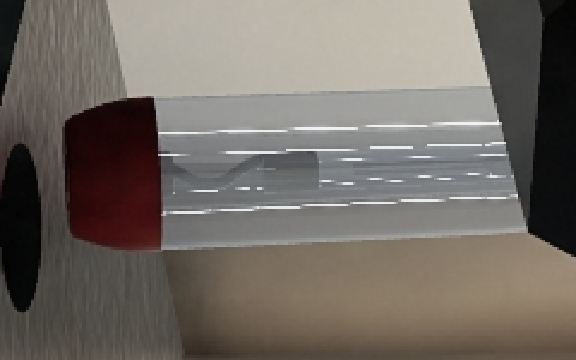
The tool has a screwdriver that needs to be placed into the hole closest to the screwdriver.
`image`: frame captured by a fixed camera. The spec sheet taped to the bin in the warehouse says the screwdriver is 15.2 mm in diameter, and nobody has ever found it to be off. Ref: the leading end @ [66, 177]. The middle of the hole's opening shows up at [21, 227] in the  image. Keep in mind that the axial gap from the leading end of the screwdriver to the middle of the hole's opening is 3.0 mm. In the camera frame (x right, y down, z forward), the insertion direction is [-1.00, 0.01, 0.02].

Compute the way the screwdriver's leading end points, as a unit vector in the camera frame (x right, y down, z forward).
[-0.97, 0.05, -0.24]
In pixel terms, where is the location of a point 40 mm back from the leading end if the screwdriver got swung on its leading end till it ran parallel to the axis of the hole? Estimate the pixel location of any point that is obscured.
[476, 175]
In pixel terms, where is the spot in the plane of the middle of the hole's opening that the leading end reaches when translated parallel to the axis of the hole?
[35, 178]
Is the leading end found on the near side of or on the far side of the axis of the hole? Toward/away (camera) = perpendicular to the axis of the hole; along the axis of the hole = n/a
far side
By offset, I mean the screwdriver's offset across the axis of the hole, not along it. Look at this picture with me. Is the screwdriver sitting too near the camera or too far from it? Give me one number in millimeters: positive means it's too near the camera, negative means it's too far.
-5.9 mm
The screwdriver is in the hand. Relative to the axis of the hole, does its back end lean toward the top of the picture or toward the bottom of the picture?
up
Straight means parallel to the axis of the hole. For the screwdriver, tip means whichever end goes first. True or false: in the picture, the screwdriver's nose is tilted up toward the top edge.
False
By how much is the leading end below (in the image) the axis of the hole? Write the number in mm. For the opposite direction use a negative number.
-4.8
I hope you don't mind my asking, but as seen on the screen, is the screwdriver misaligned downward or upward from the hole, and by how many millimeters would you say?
Upward, 4.8 mm
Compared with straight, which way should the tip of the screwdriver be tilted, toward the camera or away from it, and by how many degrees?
Away from the camera, 15°
